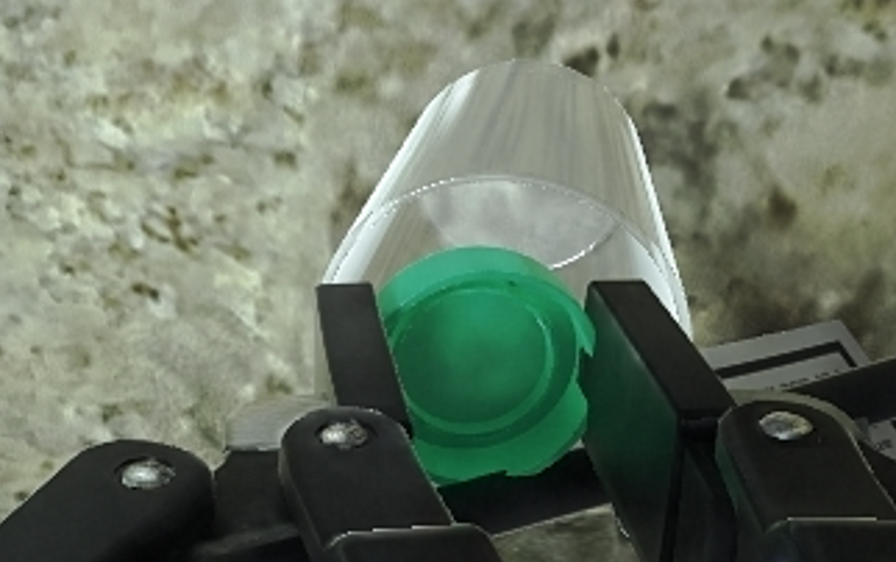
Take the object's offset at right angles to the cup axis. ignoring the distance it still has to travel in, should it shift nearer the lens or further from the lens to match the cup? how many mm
further from the lens, 7.2 mm

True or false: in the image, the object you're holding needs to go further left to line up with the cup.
False

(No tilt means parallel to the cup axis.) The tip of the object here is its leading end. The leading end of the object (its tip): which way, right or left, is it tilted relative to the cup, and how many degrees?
Left, 14°

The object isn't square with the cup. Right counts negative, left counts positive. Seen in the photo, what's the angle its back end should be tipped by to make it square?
14°

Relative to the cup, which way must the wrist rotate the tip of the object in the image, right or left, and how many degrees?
Right, 14 degrees

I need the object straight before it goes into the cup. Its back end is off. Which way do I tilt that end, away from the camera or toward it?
Away from the camera.

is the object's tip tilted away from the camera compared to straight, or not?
yes

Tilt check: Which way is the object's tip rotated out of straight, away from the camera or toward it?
The tip is rotated 4° away from the camera.
